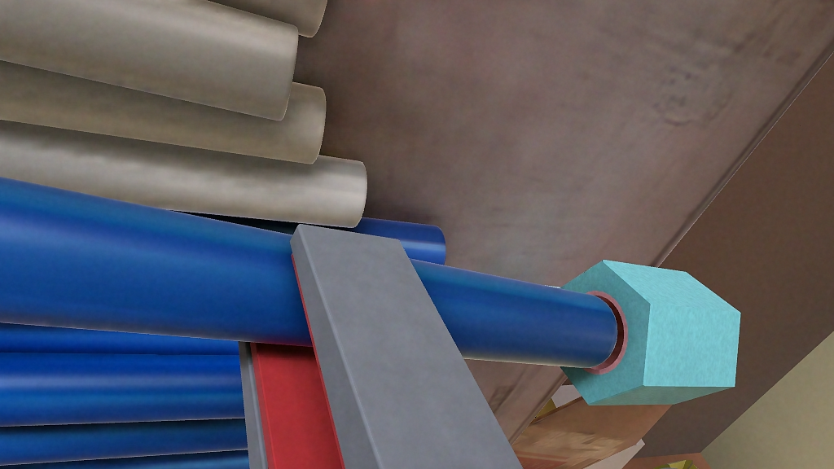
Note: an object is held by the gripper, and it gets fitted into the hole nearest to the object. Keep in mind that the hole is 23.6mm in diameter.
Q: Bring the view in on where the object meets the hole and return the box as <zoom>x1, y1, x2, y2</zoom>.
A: <zoom>330, 109, 690, 469</zoom>
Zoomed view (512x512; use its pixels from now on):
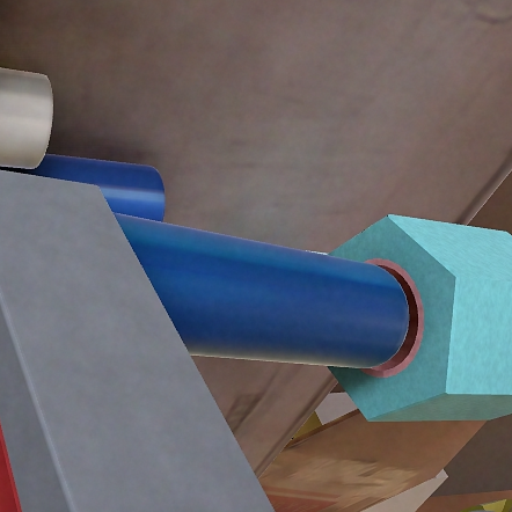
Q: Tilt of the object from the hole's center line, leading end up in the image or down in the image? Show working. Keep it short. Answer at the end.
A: Leading end at [365, 315]
50 mm back along its center line: [192, 291]
If it were straight, that would be at [169, 302]
The difference has a component of 12.0 px up in the image
At about 5.33 px/mm, that's 12.0 / 5.33 = 2.3 mm
Its rear end leans asin(2.3 / 50) = 3° that way, so its leading end points down in the image
So: Down
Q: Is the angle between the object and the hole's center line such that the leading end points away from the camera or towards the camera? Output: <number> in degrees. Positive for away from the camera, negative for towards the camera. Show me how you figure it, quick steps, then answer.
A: Leading end at [365, 315]
50 mm back along its center line: [192, 291]
If it were straight, that would be at [169, 302]
The difference has a component of 19.0 px towards the camera
At about 2.63 px/mm, that's 19.0 / 2.63 = 7.2 mm
Its rear end leans asin(7.2 / 50) = 8° that way, so its leading end points away from the camera
So: 8
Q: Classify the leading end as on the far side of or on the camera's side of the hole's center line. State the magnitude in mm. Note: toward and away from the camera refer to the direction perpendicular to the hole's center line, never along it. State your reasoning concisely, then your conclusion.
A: Leading end at [365, 315], hole at [376, 316]
Gap along the axis ≈ 5.1 mm
Pushed straight in, it lands at [382, 316]
Its miss has a component of 5.8 px towards the camera
Scale that way ≈ 3.32 px/mm
Offset = 5.8 / 3.32 = 1.7 mm
So: Camera's side, 1.7 mm
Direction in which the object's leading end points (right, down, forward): [0.83, 0.19, 0.53]
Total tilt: 9 degrees
